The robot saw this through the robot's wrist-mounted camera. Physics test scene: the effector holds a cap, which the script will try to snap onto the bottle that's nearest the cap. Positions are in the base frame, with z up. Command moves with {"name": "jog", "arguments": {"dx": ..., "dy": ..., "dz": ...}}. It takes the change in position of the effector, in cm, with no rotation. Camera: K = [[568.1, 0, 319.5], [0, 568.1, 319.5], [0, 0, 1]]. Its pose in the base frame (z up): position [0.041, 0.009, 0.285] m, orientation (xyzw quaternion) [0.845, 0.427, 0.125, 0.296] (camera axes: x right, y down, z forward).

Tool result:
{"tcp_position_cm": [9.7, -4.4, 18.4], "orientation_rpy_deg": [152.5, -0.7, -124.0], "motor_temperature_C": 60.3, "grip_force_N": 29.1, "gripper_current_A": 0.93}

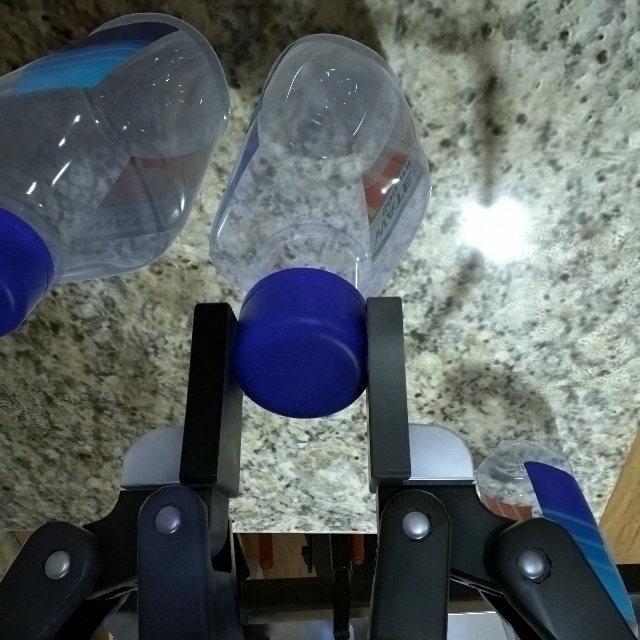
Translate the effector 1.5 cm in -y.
{"name": "jog", "arguments": {"dx": 0.0, "dy": -1.5, "dz": 0.0}}
